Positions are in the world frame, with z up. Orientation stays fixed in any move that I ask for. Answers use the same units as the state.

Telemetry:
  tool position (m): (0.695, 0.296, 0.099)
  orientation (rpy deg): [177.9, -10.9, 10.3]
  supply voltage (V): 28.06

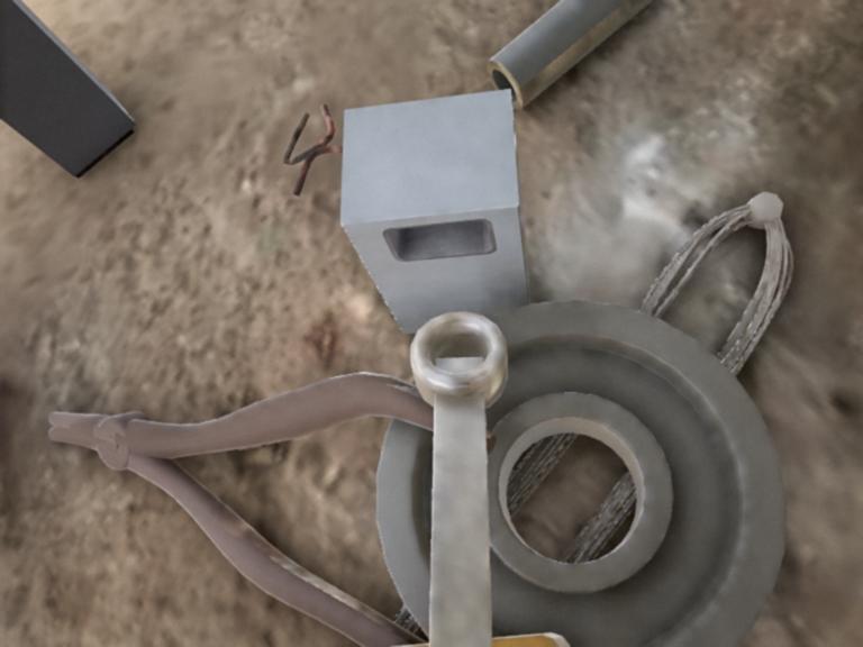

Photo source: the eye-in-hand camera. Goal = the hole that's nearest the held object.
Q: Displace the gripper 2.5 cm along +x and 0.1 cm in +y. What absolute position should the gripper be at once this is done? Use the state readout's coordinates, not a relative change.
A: (0.720, 0.297, 0.099)
